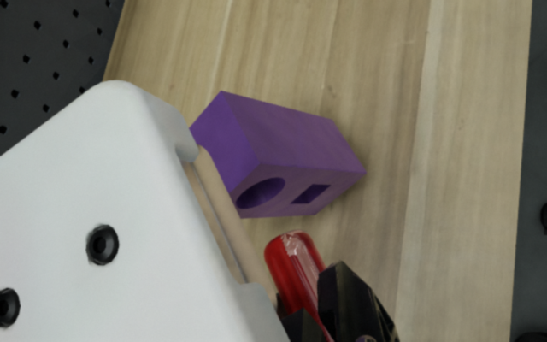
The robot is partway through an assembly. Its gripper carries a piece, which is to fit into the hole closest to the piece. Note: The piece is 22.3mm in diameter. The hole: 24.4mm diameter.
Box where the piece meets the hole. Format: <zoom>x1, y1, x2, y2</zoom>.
<zoom>160, 142, 360, 342</zoom>
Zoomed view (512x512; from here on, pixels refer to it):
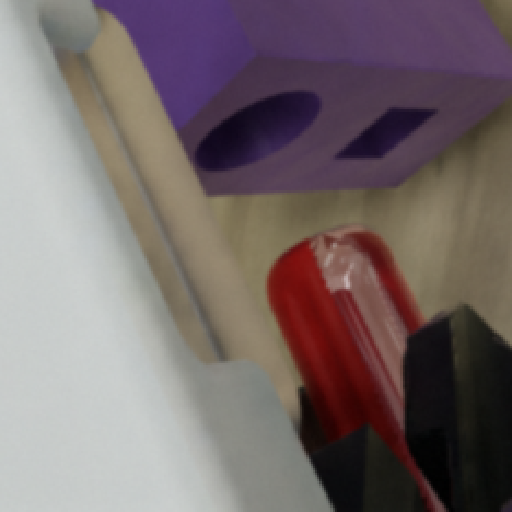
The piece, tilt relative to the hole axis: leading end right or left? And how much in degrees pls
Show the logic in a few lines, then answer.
Leading end at (316, 245)
30 mm back along its center line: (394, 415)
If it were straight, that would be at (403, 412)
The difference has a component of 9.1 px left
At about 6.47 px/mm, that's 9.1 / 6.47 = 1.4 mm
Its tail end leans asin(1.4 / 30) = 3° that way, so its leading end points right
Final answer: right, 3°
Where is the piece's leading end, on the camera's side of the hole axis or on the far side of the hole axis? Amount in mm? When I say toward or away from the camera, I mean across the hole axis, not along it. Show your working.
Leading end at (316, 245), hole at (258, 132)
Gap along the axis ≈ 22.8 mm
Pushed straight in, it lands at (257, 132)
Its miss has a component of 0.1 px away from the camera
Scale that way ≈ 2.19 px/mm
Offset = 0.1 / 2.19 = 0.0 mm
Final answer: 0.0 mm
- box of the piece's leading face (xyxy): [265, 216, 367, 273]
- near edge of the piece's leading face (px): (308, 230)
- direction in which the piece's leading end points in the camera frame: [-0.39, -0.81, 0.43]
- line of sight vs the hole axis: 68°
